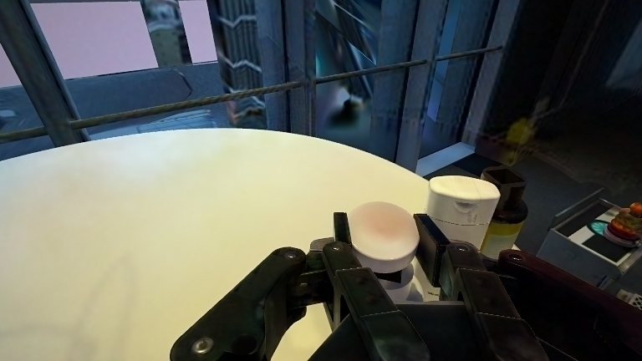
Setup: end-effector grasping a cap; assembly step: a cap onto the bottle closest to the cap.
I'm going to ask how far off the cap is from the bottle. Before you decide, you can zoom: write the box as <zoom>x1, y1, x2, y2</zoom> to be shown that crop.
<zoom>310, 160, 460, 310</zoom>
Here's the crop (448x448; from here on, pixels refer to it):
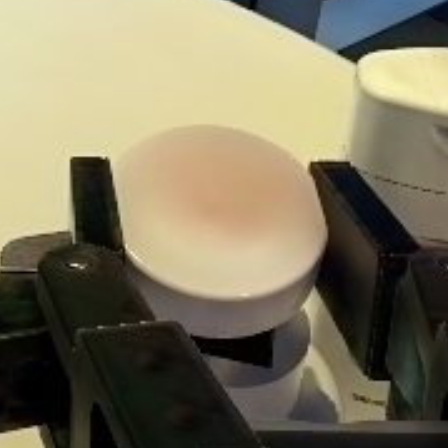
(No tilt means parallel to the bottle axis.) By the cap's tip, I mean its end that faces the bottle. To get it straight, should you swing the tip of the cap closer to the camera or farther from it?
closer
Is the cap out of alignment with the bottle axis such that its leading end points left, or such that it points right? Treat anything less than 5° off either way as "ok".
ok
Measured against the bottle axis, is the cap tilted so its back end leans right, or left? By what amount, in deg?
Right, 2°
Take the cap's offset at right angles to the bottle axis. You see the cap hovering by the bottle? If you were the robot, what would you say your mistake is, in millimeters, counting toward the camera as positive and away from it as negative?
+5.6 mm
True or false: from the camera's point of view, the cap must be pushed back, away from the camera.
True
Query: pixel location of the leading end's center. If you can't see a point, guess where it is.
[207, 243]
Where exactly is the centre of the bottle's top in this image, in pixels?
[222, 316]
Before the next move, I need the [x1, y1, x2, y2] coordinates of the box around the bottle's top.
[137, 256, 309, 387]
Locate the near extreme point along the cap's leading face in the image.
[193, 337]
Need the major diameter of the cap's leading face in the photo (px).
221 px
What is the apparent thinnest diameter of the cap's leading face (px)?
172 px
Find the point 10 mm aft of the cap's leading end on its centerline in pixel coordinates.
[213, 210]
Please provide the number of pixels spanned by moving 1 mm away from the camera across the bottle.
3.7
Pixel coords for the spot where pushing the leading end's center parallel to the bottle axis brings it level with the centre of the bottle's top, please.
[196, 333]
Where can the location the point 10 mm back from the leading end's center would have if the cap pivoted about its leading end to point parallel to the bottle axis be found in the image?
[212, 203]
